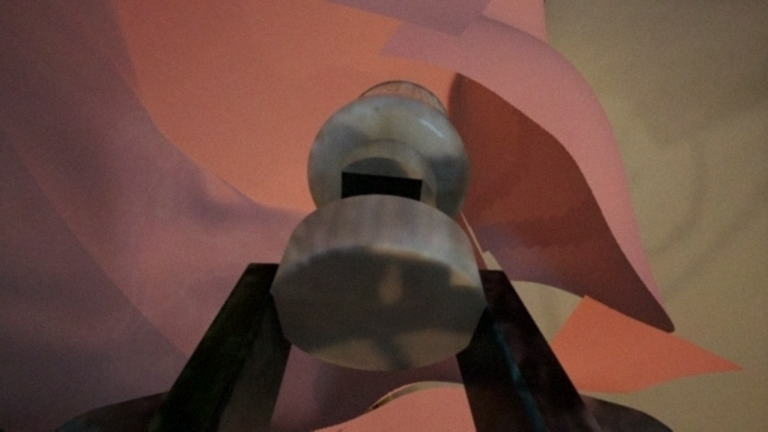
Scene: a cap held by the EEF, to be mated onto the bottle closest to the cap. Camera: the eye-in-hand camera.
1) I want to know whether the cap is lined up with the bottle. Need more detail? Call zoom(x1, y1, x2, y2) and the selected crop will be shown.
zoom(240, 70, 530, 360)
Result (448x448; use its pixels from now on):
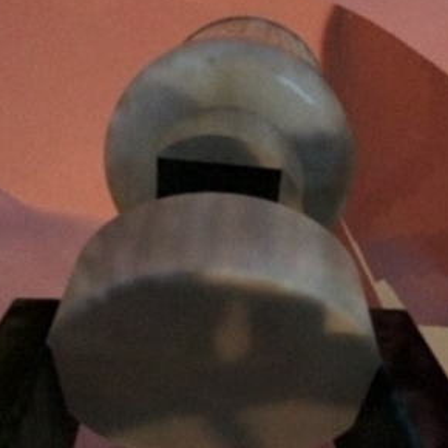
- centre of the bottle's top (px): (215, 220)
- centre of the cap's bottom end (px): (215, 308)
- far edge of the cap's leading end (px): (197, 387)
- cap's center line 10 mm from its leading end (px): (212, 372)
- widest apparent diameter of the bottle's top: 175 px
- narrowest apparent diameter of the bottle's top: 157 px
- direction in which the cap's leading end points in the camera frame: [0.03, -0.64, 0.77]
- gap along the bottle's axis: 23 mm
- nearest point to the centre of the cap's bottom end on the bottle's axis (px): (199, 294)
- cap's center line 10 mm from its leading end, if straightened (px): (208, 358)
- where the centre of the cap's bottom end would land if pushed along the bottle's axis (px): (227, 231)

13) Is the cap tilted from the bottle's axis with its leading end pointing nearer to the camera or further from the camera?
nearer

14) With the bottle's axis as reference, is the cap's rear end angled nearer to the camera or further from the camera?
further

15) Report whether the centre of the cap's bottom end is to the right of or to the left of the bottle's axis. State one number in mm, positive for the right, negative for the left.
3

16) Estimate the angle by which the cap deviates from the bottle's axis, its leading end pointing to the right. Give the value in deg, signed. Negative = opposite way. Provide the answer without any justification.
-4.7

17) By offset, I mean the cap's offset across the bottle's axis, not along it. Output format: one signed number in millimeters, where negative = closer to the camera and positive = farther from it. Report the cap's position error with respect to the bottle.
2

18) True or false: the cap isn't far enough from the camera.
False
